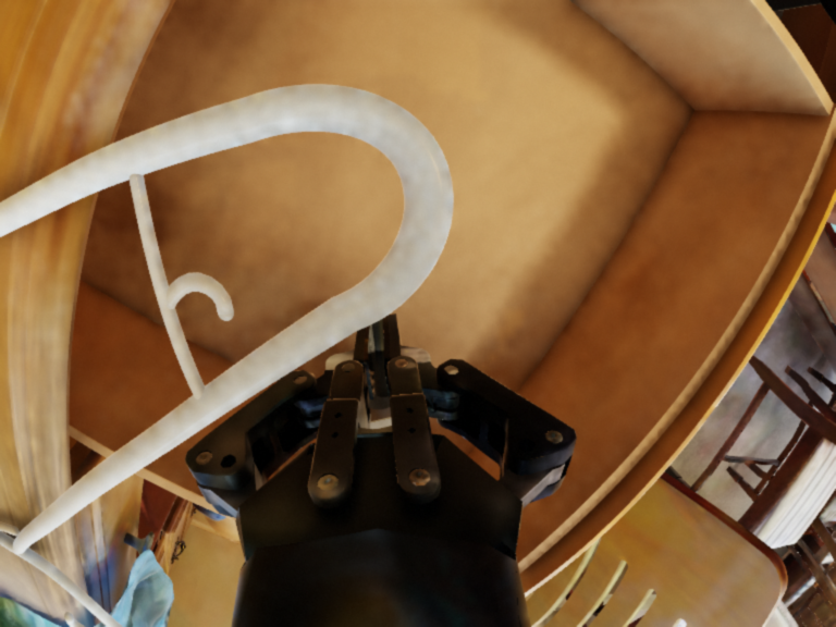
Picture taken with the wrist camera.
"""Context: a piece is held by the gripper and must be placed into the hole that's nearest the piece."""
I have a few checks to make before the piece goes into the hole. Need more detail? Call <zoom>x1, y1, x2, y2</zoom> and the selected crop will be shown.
<zoom>330, 320, 460, 450</zoom>
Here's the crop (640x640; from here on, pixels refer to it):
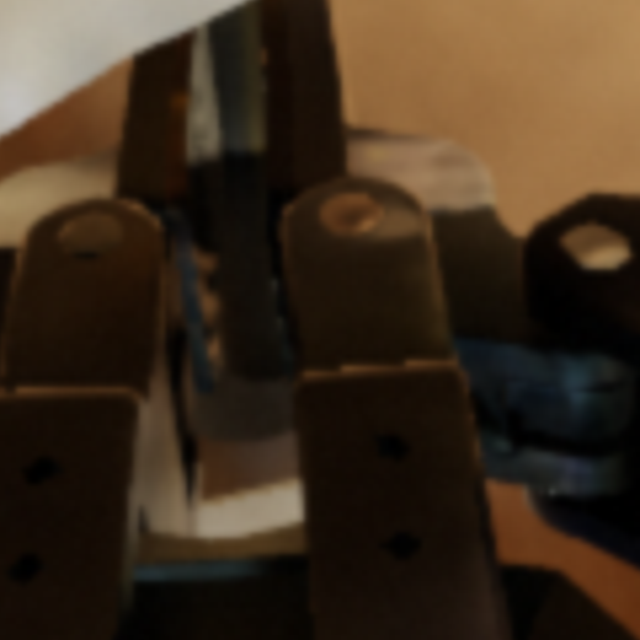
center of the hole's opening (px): (246, 401)
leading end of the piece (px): (268, 364)
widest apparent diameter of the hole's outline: 144 px
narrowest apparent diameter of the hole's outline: 80 px
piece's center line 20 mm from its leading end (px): (253, 191)
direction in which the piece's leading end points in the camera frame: [0.05, 0.96, 0.29]
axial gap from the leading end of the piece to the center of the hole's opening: 3.0 mm
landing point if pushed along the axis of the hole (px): (270, 388)
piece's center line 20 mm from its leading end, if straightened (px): (254, 199)
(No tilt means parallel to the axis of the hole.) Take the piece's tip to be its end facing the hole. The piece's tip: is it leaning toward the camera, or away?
toward
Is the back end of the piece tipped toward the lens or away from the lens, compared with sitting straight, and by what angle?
Away from the lens, 5°
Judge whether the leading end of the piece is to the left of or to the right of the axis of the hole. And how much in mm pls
2.7 mm right
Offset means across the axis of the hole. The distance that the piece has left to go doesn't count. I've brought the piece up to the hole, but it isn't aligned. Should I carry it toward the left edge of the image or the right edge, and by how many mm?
The left edge, 2.7 mm
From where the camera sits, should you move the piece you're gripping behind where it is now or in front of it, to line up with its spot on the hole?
In front
